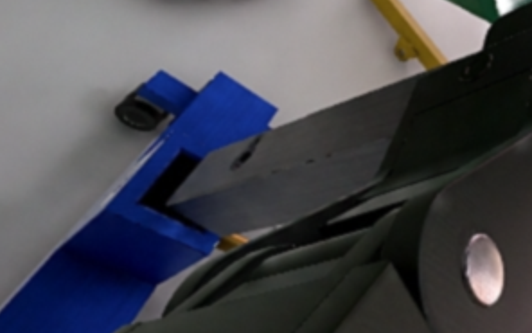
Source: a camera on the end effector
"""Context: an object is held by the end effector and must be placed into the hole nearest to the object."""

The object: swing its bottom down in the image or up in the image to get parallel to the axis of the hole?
down

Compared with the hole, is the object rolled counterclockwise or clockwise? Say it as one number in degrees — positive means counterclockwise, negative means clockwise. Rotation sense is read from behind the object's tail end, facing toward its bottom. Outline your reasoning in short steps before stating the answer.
Across its bottom, its midline runs from [187, 176] to [241, 210]
Matched to the hole, that would run from [186, 177] to [242, 210]
So it's rolled about 1° clockwise
So: -1

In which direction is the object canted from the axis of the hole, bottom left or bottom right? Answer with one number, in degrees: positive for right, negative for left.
-8

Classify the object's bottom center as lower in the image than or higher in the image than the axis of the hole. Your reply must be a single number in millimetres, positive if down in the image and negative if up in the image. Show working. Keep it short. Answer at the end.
Bottom at [215, 194], hole at [192, 190]
Gap along the axis ≈ 13.0 mm
Pushed straight in, it lands at [196, 207]
Its miss has a component of 14.2 px down in the image
Scale that way ≈ 3.12 px/mm
Offset = 14.2 / 3.12 = 4.6 mm
So: 4.6
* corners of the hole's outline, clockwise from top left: [181, 148], [239, 180], [203, 233], [135, 202]
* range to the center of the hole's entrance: 19.3 cm
